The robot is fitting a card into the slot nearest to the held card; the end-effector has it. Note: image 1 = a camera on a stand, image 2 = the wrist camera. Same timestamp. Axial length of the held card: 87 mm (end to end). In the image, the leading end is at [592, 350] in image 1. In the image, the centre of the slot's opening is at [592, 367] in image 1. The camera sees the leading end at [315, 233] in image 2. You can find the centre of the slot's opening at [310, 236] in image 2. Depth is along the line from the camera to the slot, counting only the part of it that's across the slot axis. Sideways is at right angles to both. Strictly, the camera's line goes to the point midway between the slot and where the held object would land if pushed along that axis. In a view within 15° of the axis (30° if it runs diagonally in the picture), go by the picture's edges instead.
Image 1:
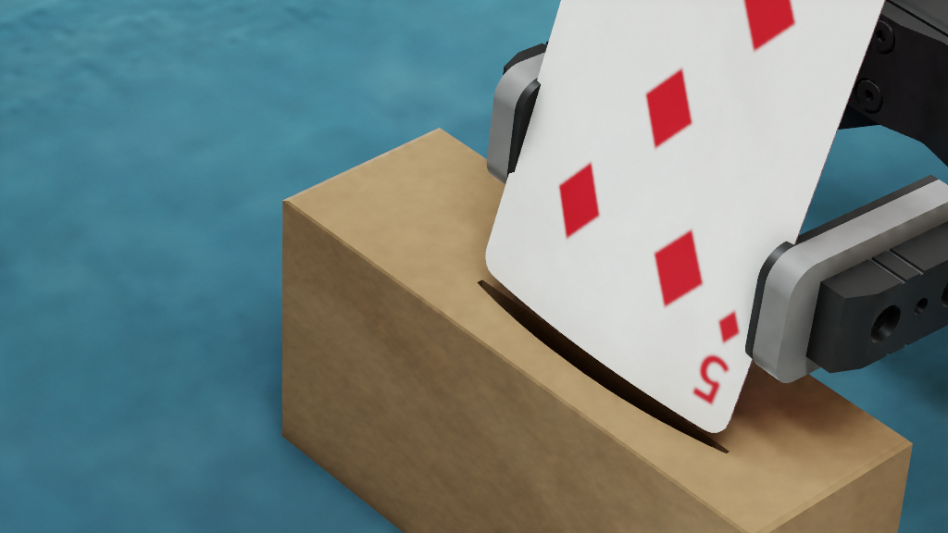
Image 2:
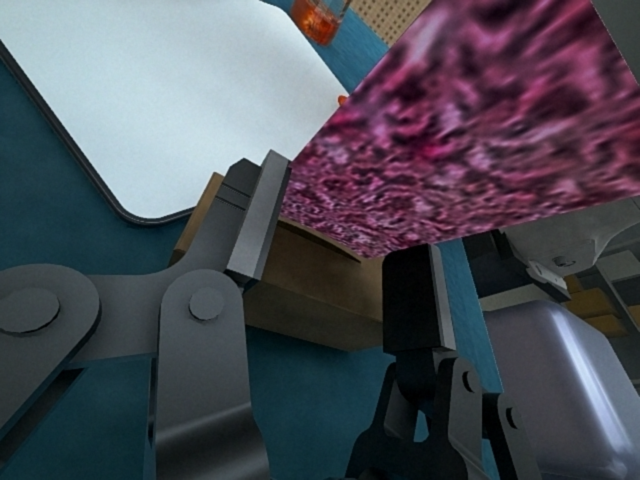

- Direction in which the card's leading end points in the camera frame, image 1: [-0.27, 0.86, 0.43]
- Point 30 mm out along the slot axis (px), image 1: [605, 214]
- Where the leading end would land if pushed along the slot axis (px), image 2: [311, 236]
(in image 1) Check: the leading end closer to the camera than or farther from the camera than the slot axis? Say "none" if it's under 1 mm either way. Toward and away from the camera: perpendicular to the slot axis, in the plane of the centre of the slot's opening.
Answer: none
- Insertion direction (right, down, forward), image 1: [-0.04, 0.80, 0.60]
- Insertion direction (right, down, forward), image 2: [-0.56, 0.45, 0.70]
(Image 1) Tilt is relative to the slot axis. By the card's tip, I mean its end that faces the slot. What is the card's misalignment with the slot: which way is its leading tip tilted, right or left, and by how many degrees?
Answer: Left, 12 degrees
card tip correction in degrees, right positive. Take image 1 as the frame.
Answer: 12
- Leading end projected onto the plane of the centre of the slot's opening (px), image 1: [591, 367]
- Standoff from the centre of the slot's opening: 3 mm
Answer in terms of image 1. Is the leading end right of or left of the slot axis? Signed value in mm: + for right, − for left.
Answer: 0
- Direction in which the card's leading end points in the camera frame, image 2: [-0.49, 0.20, 0.85]
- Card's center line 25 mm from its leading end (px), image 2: [351, 216]
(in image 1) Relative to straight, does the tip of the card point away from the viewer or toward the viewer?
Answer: toward
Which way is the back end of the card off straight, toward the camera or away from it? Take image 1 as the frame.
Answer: Away from the camera, by 11°.
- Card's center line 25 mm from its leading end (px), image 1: [638, 213]
